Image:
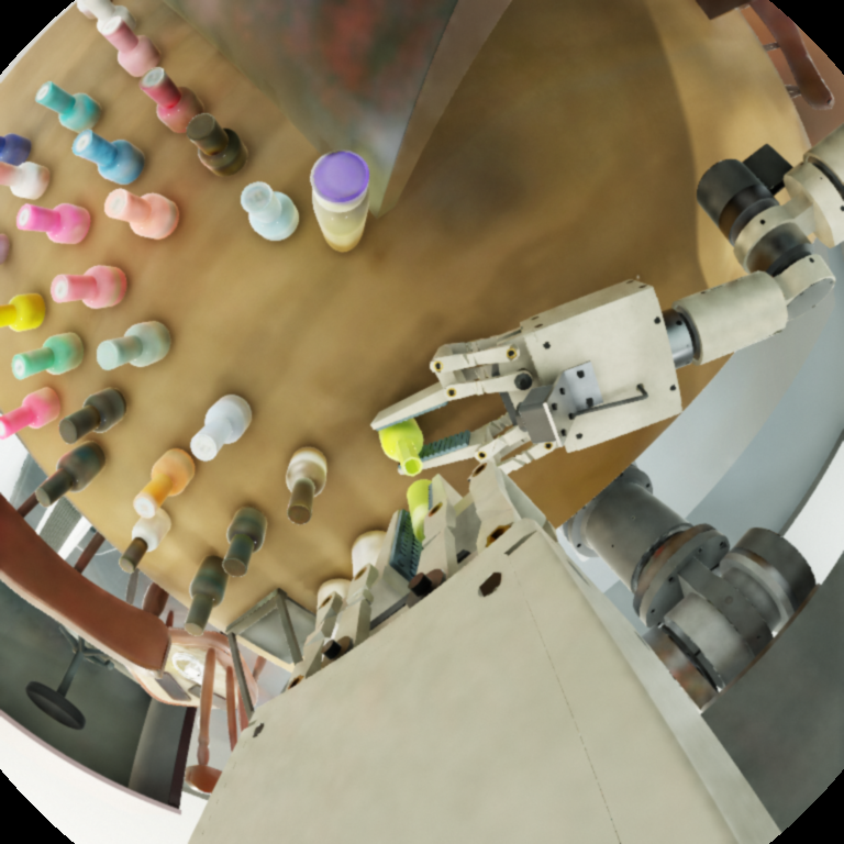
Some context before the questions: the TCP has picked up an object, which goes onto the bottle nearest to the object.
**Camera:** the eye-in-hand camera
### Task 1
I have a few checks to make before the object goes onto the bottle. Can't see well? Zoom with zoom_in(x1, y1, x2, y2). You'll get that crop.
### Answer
zoom_in(360, 430, 470, 540)
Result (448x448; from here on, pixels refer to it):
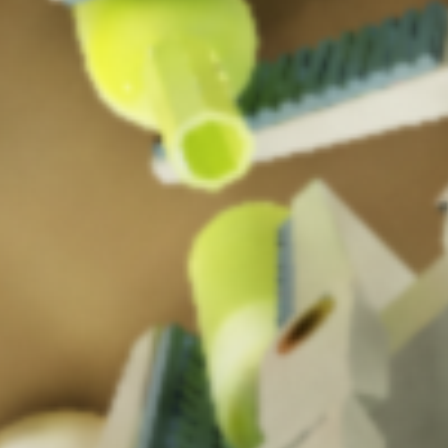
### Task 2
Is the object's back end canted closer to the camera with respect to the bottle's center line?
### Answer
yes
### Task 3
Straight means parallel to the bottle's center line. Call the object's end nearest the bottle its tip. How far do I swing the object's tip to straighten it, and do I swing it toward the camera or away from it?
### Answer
4.7°, toward the camera
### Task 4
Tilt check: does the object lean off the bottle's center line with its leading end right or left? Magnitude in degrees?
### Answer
2.4° right
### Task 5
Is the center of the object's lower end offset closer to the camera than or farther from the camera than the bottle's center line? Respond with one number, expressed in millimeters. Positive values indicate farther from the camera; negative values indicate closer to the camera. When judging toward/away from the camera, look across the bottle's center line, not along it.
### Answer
0
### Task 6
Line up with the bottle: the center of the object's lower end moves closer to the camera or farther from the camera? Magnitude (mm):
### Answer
0 mm
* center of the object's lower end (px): (255, 260)
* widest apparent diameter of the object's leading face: 132 px
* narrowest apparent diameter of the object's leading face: 116 px
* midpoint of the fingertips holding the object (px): (283, 331)
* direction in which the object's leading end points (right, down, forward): [-0.12, -0.26, 0.96]
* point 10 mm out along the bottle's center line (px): (223, 181)
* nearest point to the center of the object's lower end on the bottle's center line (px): (255, 262)
